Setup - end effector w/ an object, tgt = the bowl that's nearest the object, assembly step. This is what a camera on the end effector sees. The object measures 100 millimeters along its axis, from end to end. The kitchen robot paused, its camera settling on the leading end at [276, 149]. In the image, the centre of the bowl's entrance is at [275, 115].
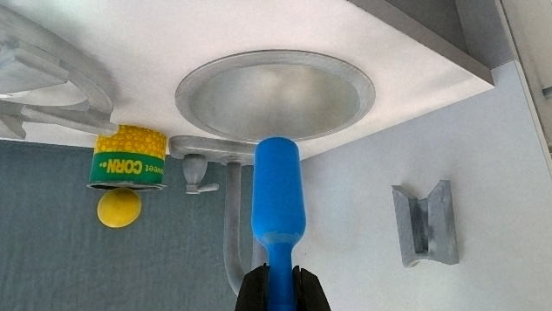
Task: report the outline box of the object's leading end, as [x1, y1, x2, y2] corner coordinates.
[255, 135, 298, 161]
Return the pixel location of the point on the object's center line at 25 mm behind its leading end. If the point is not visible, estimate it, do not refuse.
[277, 179]
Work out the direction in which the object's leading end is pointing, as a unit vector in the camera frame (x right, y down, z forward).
[-0.03, -0.81, 0.58]
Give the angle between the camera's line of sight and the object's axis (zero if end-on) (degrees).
52
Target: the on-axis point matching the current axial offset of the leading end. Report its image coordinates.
[276, 159]
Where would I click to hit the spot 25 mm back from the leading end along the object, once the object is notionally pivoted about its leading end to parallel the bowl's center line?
[277, 184]
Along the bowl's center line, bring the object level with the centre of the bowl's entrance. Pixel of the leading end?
[275, 99]
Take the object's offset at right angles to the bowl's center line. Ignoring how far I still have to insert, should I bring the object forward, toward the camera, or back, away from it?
I should bring it back.
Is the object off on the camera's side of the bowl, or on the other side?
the camera's side
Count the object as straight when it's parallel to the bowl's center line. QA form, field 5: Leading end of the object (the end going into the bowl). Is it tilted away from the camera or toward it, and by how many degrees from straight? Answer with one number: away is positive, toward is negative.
22°
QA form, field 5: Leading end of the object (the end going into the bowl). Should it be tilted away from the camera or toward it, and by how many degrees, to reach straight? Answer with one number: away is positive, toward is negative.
-22°
